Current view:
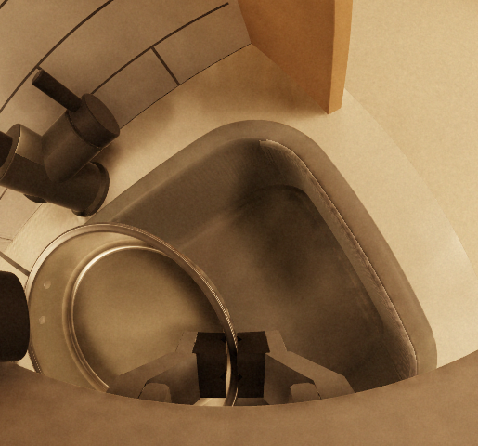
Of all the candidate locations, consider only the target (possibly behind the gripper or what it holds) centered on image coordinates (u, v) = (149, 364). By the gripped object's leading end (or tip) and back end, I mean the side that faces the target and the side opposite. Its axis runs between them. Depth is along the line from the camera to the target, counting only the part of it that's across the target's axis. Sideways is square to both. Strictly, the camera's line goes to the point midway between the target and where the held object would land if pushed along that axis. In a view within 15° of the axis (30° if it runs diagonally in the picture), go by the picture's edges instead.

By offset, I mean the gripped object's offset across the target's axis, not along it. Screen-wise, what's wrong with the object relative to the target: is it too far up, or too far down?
It's too far up on the screen.
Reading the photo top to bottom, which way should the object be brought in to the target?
Toward the bottom
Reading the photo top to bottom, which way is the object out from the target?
Toward the top
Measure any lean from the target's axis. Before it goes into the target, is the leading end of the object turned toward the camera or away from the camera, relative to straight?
away
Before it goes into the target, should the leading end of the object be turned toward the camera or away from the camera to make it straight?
toward
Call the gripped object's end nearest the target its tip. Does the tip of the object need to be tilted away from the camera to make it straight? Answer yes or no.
no
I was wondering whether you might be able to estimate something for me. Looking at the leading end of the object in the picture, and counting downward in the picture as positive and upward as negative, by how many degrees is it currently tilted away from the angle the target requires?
-9°
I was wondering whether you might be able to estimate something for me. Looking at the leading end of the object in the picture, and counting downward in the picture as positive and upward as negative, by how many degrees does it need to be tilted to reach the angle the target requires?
+9°
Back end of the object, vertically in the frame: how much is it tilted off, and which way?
9°, down
